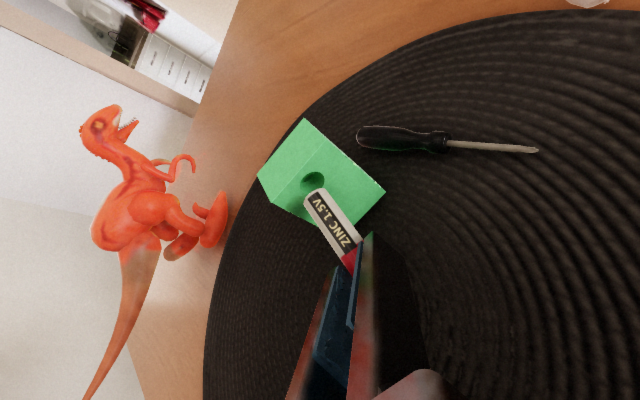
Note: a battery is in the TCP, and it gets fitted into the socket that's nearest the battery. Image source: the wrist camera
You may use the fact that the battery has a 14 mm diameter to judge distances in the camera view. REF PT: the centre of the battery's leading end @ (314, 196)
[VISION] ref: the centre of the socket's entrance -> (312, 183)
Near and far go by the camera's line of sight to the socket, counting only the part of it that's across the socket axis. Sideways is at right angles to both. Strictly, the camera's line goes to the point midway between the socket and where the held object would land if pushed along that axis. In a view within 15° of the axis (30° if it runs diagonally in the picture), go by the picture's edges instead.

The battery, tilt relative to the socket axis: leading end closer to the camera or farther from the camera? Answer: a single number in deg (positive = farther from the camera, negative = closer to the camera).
-19.2
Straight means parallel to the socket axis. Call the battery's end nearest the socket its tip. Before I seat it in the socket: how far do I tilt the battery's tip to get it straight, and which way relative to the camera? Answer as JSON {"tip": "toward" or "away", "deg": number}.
{"tip": "away", "deg": 19.2}
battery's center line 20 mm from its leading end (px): (335, 225)
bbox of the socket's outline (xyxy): [299, 171, 324, 194]
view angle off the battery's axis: 62.8 degrees
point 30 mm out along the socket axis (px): (337, 216)
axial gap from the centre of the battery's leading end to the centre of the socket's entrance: 10.2 mm
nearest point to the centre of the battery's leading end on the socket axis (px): (320, 193)
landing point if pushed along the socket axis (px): (306, 185)
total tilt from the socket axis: 19.2 degrees
